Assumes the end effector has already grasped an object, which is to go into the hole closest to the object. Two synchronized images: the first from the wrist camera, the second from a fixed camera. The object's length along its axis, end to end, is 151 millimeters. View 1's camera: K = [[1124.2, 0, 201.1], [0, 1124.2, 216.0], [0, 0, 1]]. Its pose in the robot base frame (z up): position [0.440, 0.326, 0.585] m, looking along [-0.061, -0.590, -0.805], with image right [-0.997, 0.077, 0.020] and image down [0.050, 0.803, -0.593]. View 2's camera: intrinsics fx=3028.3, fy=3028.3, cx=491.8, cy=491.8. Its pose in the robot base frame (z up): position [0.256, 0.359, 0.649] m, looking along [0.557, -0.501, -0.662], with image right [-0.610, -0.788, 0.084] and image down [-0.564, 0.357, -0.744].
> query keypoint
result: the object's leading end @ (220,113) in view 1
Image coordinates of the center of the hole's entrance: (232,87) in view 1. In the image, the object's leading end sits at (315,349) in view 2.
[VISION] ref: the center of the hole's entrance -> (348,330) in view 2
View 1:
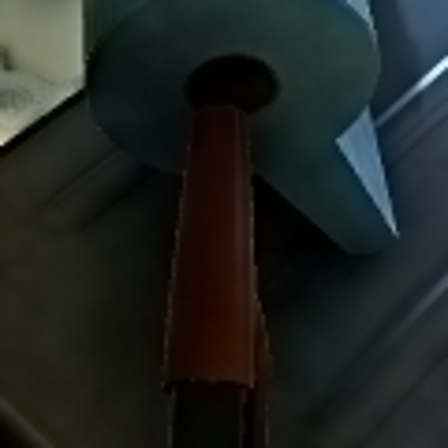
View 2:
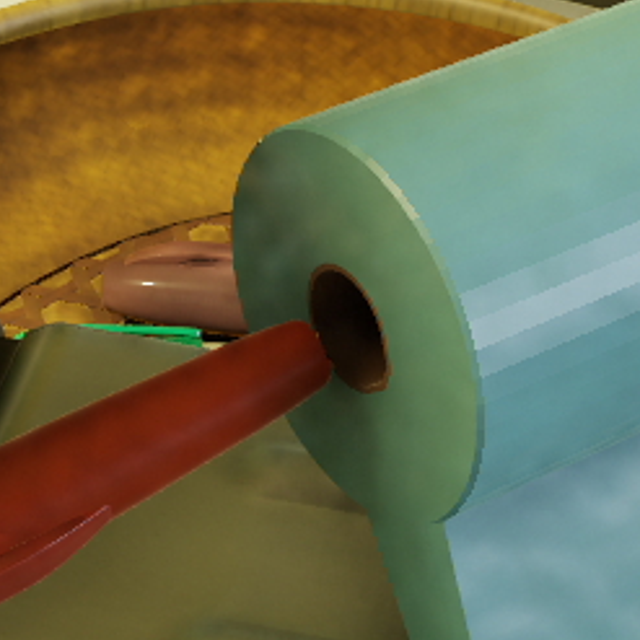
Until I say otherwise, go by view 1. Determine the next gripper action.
Swing the object's back end 8 deg to the right and 13 deg nearer to the camera, pivoting on its leading end. Move the object 0.0020 m to the right and 0.0022 m nearer to the camera. Then push it straight in.

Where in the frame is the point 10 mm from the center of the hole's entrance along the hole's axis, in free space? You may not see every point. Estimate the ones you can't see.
(240,146)

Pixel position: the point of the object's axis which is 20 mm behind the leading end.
(214,256)

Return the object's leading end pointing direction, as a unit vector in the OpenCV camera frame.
[0.05, -0.92, 0.38]

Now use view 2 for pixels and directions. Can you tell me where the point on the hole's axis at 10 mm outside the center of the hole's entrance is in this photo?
(257,367)

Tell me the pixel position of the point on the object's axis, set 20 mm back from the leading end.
(122,449)

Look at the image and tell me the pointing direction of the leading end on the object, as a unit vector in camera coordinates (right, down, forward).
[0.85, -0.46, 0.26]

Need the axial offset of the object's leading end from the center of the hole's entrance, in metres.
0.0023

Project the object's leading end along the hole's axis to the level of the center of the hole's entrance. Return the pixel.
(335,340)

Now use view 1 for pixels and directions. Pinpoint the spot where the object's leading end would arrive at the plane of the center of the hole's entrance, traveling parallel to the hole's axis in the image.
(218,100)

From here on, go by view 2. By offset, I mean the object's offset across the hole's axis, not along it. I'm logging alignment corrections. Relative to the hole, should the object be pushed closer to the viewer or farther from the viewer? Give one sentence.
It should be pushed closer to the viewer.

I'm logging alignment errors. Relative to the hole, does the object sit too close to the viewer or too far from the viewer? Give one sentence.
It sits too far from the viewer.
